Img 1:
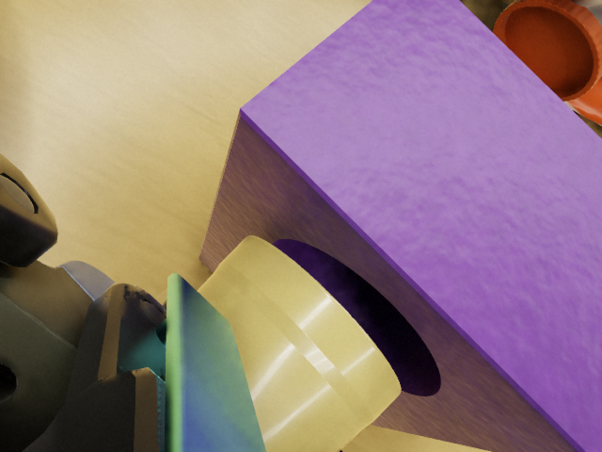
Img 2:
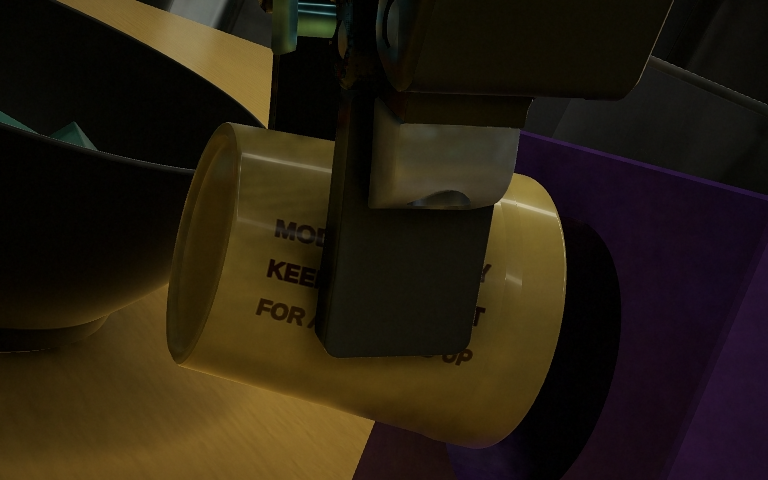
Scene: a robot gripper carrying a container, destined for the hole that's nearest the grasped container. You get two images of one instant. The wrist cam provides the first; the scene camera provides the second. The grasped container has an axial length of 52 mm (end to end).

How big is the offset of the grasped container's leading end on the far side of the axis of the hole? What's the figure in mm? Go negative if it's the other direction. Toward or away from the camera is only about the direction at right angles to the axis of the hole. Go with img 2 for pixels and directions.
5.3

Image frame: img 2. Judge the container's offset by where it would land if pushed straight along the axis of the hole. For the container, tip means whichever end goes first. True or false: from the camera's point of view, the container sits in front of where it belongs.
False

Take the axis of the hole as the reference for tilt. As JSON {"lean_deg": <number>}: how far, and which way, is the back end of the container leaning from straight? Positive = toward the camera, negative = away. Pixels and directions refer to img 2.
{"lean_deg": -3}

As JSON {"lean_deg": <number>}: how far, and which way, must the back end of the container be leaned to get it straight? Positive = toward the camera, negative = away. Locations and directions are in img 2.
{"lean_deg": 3}

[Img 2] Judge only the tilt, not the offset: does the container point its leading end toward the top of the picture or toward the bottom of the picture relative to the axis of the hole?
up

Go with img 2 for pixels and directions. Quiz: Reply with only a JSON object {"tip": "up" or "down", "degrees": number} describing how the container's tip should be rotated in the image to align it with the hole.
{"tip": "down", "degrees": 6}
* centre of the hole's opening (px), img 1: (347, 320)
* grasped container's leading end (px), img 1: (319, 314)
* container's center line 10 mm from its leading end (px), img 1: (285, 348)
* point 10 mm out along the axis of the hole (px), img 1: (318, 353)
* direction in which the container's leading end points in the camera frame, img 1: [0.71, -0.66, 0.25]
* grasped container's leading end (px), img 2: (492, 309)
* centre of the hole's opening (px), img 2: (523, 358)
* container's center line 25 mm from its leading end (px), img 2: (358, 283)
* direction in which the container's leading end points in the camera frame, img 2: [0.91, 0.20, 0.37]
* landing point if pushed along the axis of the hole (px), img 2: (517, 318)
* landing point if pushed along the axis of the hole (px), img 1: (335, 297)
